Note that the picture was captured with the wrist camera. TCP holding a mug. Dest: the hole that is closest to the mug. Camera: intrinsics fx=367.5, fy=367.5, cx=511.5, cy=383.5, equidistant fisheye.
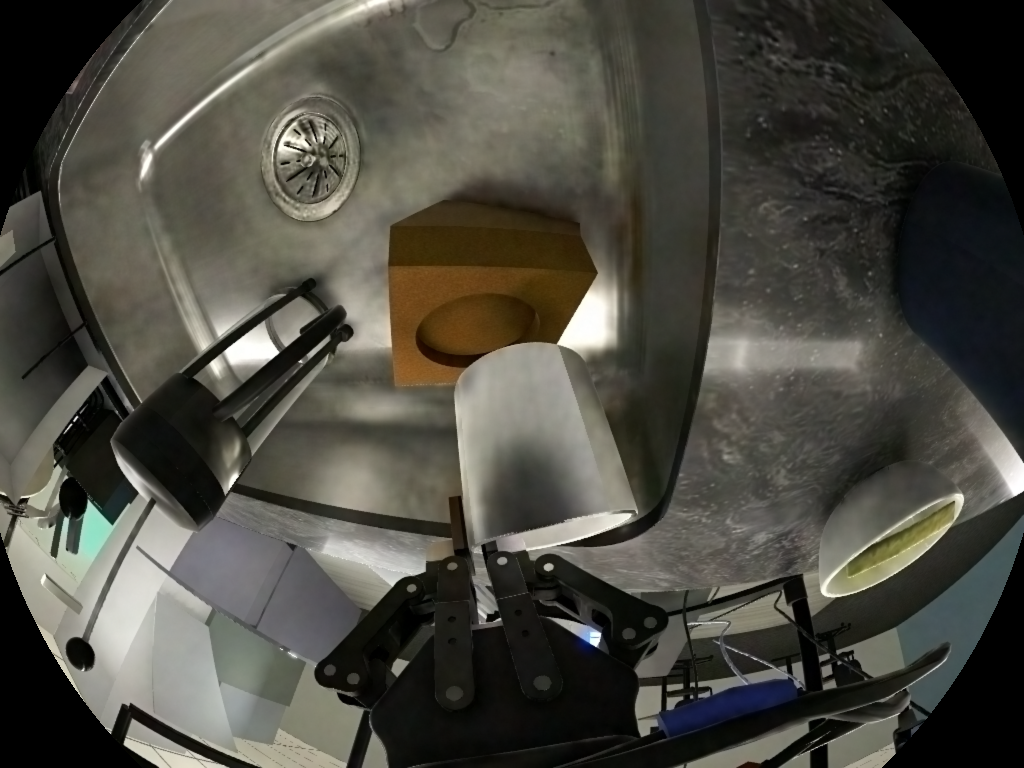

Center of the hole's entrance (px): (478, 335)
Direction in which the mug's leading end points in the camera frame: [-0.17, -0.83, 0.52]
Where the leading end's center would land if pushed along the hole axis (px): (509, 328)
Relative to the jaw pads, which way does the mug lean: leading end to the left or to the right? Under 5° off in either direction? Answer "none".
none
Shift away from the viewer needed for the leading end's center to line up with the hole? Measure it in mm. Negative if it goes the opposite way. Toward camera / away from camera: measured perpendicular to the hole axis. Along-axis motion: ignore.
0.5
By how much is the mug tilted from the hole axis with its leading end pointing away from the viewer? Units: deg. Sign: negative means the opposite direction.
5
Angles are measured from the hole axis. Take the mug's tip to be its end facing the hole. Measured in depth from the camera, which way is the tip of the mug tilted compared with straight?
Away from the camera
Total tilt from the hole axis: 5°
